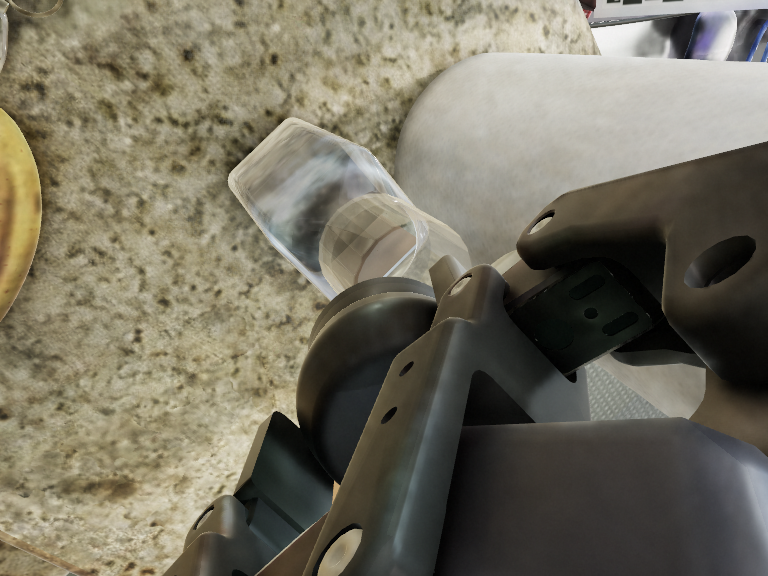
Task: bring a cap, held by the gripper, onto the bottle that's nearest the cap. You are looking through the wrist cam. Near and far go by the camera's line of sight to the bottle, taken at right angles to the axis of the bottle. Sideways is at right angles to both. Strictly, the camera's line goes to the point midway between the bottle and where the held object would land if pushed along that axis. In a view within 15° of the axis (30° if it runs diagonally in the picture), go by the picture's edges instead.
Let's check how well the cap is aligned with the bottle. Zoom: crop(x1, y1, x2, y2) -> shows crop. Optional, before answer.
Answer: crop(170, 150, 520, 500)
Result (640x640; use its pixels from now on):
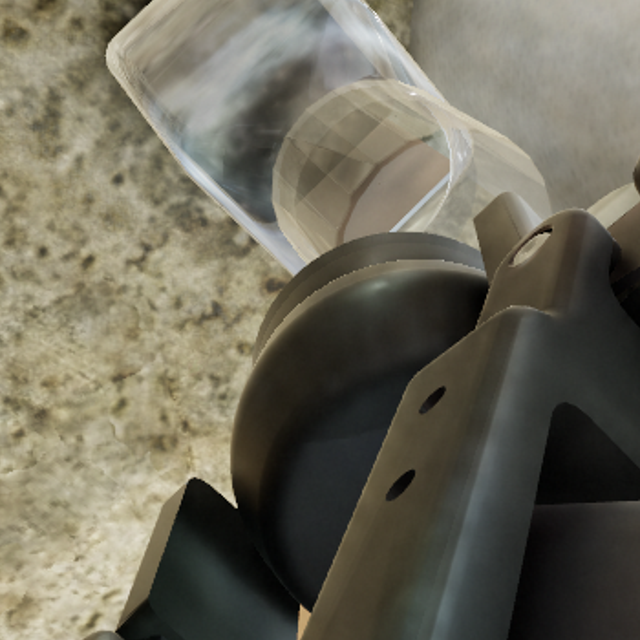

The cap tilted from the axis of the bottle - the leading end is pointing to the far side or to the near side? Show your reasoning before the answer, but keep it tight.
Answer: Leading end at (399, 371)
10 mm back along its center line: (407, 398)
If it were straight, that would be at (424, 400)
The difference has a component of 12.9 px to the near side
At about 5.14 px/mm, that's 12.9 / 5.14 = 2.5 mm
Its tail end leans asin(2.5 / 10) = 14° that way, so its leading end points to the far side
=> Far side

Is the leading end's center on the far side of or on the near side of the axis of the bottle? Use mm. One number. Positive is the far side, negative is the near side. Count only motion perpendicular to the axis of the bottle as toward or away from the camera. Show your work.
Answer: Leading end at (399, 371), bottle at (451, 246)
Gap along the axis ≈ 22.4 mm
Pushed straight on, it lands at (350, 314)
Its miss has a component of 24.5 px to the near side
Scale that way ≈ 4.61 px/mm
Offset = 24.5 / 4.61 = 5.3 mm
=> -5.3

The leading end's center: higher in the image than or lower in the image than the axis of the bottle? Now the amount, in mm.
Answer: Lower, 21.6 mm

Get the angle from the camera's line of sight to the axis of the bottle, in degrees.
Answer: 34 degrees

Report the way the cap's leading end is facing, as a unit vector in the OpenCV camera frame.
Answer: [-0.11, -0.30, 0.95]

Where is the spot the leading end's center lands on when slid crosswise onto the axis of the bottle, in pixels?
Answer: (509, 295)
